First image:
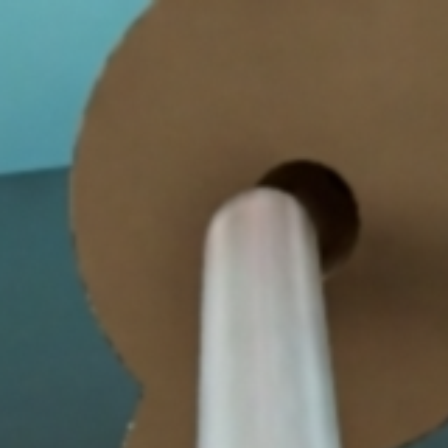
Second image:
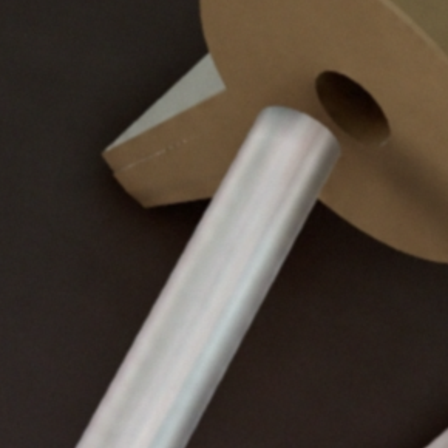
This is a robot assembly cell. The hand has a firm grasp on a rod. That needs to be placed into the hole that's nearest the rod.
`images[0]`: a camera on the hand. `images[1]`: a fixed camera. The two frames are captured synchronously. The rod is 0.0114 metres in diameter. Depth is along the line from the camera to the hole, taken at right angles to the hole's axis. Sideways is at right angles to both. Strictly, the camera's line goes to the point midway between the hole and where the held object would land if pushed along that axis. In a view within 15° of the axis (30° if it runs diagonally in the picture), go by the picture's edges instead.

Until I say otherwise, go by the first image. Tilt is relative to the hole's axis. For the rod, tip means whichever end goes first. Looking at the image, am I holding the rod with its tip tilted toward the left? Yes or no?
Yes
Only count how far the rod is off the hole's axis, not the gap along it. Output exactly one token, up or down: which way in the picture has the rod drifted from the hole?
down
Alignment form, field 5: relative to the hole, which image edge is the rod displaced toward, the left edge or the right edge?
Left edge
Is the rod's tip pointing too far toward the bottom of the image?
No
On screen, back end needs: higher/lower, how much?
Higher, 2°
